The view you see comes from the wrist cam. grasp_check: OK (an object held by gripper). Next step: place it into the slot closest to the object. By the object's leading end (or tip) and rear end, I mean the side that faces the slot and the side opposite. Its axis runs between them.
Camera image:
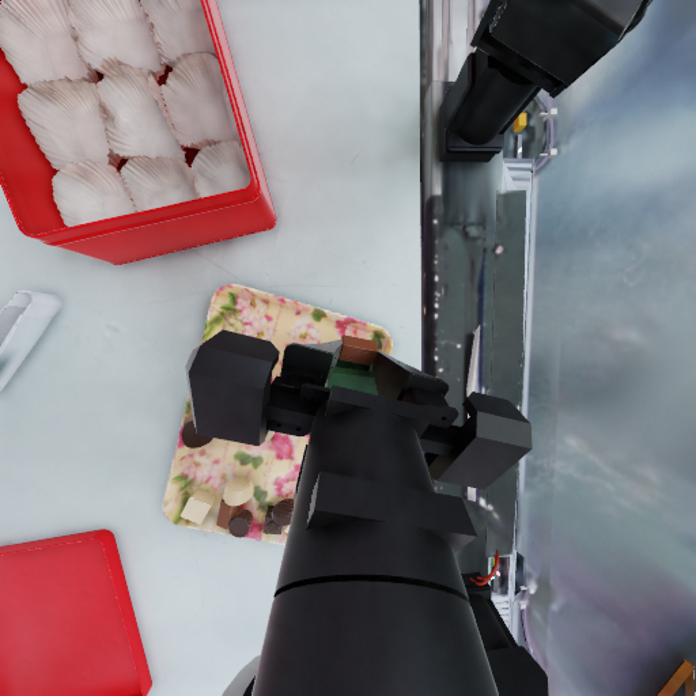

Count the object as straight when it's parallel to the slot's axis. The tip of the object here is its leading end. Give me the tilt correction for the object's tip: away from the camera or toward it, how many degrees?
Toward the camera, 9.0°

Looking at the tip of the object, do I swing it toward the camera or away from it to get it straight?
Toward

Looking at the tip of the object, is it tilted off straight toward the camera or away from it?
Away

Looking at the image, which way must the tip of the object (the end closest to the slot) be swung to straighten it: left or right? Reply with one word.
right

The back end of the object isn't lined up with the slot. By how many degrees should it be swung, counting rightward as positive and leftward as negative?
-8.5°
